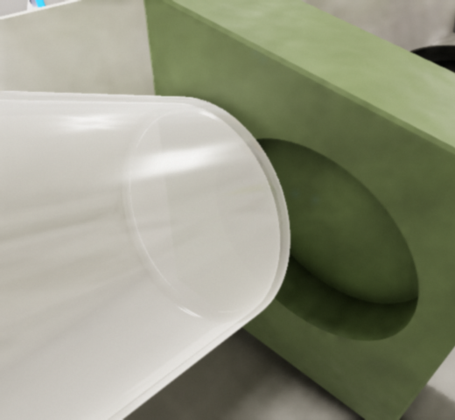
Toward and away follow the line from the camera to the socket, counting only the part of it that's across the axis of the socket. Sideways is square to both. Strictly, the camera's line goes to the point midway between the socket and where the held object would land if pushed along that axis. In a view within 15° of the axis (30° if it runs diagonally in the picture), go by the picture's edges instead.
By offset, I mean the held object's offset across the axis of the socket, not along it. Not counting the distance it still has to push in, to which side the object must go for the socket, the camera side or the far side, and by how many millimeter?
To the camera side, 14 mm.
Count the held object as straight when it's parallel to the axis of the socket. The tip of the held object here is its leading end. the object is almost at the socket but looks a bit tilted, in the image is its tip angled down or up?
its tip is angled down.
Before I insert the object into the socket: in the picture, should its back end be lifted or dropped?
Dropped
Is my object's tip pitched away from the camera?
Yes.
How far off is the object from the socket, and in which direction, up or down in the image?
33 mm up
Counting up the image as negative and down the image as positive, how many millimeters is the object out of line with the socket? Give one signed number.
-33 mm
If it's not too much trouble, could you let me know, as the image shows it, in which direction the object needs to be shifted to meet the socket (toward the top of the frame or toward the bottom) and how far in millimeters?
Toward the bottom of the frame, 33 mm
